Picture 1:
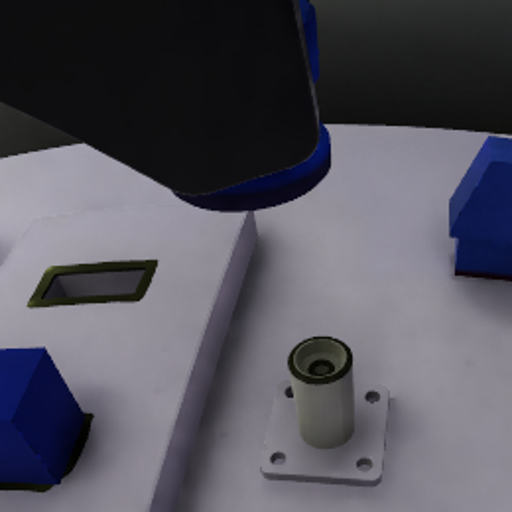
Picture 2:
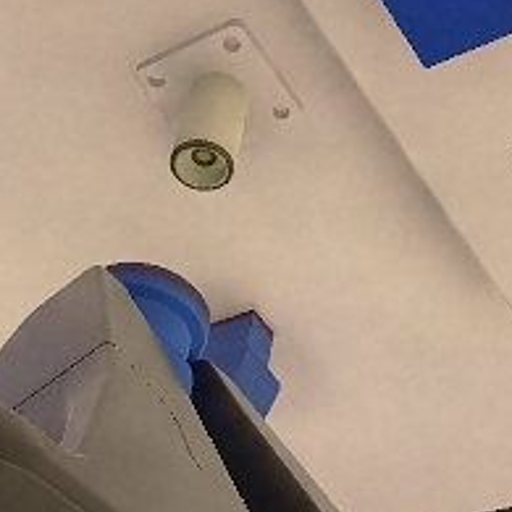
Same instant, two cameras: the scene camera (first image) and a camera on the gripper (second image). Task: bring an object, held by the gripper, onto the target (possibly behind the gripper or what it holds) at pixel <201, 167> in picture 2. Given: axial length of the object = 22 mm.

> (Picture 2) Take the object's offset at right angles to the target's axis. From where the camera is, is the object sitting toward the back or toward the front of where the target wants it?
front
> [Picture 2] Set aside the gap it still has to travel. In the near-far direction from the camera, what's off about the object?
It's too near the camera.
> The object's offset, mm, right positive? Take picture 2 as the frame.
-2 mm
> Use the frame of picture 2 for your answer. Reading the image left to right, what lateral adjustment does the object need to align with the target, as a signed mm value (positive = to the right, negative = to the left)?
+2 mm
